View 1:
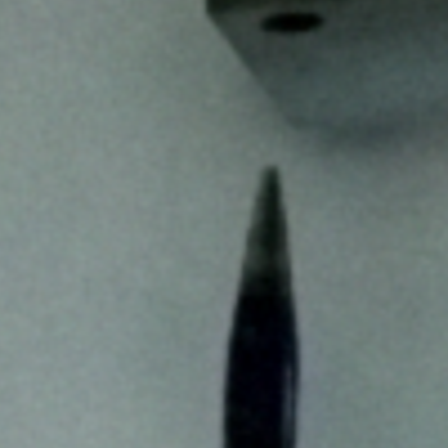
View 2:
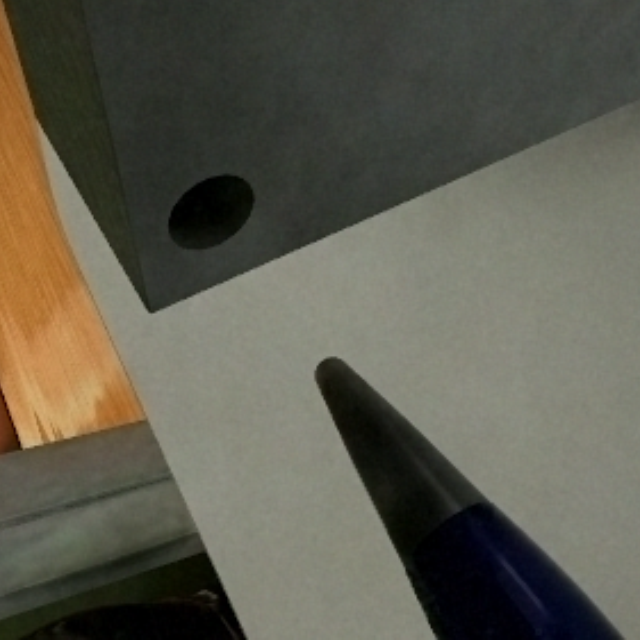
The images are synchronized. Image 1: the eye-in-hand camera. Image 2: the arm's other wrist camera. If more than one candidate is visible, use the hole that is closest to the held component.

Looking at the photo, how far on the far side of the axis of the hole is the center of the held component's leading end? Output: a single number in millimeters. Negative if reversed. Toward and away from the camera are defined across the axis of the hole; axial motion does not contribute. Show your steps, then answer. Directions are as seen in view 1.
View 1: leading end at (270, 167), hole at (291, 23)
View 2: leading end at (325, 365), hole at (212, 213)
Let g be the gap along the axis, d the offset away from view 1's camera, and s the offset to the right in view 1
s ≈ -2.2 mm
In view 1 it looks 19.7 mm out along the axis: 0.96 g + 0.29 d = 19.7
In view 2 it looks 0.5 mm across the axis (right is positive): 0.88 d + 0.48 s = 0.5
Solving: g = 20.0 mm, d = 1.8 mm
=> 1.8

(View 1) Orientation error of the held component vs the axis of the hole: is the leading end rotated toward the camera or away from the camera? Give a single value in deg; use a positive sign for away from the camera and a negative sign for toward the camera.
-1
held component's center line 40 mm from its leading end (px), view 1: (258, 431)
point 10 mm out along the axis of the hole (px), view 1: (288, 94)
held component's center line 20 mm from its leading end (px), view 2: (460, 552)
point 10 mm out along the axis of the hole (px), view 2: (258, 279)
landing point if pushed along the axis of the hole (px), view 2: (226, 225)
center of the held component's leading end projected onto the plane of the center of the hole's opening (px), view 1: (275, 28)

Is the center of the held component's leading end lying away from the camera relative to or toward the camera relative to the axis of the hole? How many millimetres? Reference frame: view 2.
away, 2.8 mm

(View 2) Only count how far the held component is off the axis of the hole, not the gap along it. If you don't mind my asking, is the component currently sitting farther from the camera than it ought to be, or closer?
farther
